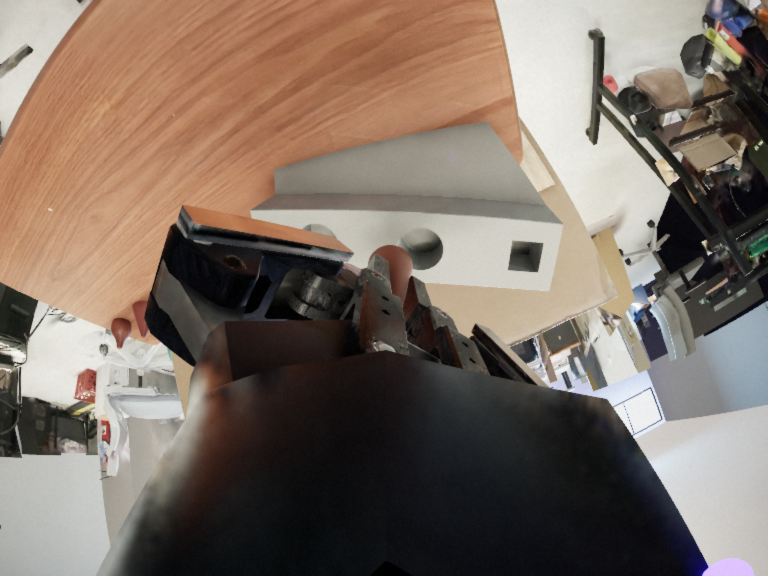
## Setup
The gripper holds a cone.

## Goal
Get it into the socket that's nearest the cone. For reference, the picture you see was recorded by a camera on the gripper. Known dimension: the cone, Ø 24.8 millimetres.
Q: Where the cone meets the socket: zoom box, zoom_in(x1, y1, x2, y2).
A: zoom_in(280, 180, 460, 360)
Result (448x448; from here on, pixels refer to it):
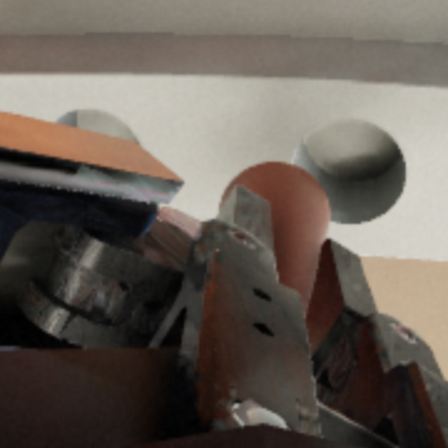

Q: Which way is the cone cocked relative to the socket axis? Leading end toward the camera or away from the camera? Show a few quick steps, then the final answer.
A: Leading end at (274, 216)
30 mm back along its center line: (277, 257)
If it were straight, that would be at (251, 286)
The difference has a component of 30.9 px toward the camera
At about 4.52 px/mm, that's 30.9 / 4.52 = 6.8 mm
Its rear end leans asin(6.8 / 30) = 13° that way, so its leading end points away from the camera
Answer: Away

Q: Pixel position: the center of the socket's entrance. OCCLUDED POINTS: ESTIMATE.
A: (348, 172)

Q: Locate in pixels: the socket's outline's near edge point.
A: (362, 119)

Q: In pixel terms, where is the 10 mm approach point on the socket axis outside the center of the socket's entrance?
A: (345, 188)

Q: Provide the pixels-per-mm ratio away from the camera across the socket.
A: 3.6

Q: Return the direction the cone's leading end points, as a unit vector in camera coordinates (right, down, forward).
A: [0.00, -0.32, 0.95]

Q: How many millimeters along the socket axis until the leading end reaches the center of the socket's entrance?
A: 33.9 mm
